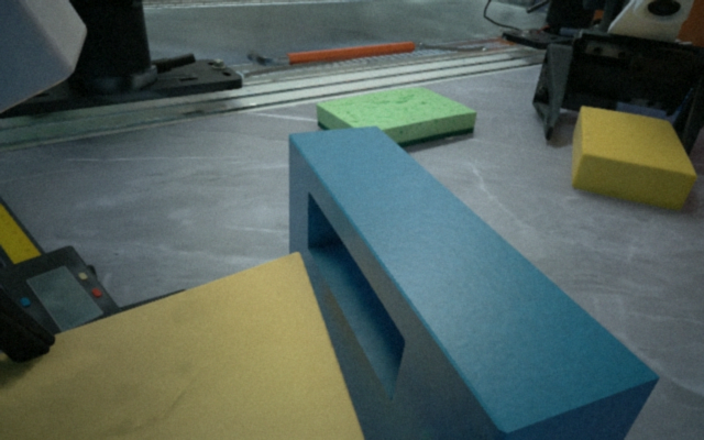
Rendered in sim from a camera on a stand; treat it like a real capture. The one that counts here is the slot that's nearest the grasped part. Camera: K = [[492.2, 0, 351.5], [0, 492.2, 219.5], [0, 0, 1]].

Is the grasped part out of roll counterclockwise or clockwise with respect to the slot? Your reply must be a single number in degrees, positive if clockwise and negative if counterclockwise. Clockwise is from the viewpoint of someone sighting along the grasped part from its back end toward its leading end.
0
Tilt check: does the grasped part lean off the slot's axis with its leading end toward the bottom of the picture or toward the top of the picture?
Up
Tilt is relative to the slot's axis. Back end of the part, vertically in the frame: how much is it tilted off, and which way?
7°, down
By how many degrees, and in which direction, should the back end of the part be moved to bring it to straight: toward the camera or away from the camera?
14°, toward the camera
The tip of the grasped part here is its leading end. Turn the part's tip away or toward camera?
away
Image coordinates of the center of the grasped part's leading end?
x=335, y=351
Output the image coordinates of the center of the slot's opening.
x=344, y=282
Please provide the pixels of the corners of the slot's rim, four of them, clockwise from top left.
x=308, y=189, x=405, y=337, x=393, y=406, x=307, y=247
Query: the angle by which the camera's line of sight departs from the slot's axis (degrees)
72 degrees
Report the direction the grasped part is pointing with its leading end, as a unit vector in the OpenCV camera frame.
[0.94, -0.31, 0.13]
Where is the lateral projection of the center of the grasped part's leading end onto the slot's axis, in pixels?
x=322, y=286
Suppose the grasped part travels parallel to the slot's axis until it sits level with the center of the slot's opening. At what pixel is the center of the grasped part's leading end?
x=358, y=345
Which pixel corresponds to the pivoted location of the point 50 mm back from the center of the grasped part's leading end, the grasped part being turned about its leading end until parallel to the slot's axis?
x=137, y=402
